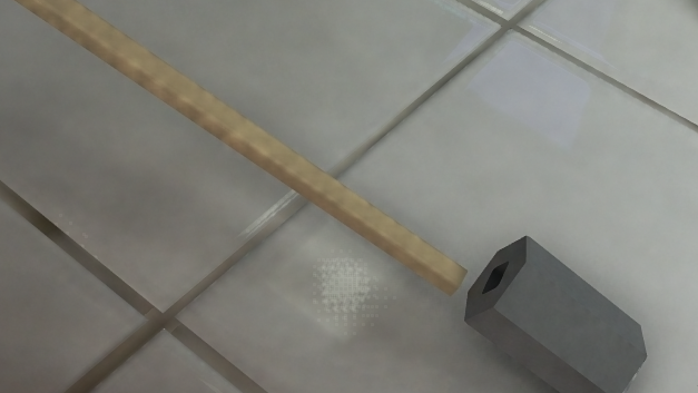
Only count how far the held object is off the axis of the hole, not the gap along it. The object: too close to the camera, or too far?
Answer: Too far

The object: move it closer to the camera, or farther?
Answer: Closer

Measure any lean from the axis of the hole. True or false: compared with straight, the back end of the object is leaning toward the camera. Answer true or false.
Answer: false

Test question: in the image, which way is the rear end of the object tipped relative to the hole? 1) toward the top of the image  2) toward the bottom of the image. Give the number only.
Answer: 2

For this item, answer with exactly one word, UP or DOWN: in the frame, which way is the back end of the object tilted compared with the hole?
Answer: DOWN

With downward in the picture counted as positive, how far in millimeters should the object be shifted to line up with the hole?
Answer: -4.3 mm

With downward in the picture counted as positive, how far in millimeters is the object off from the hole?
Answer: +4.3 mm
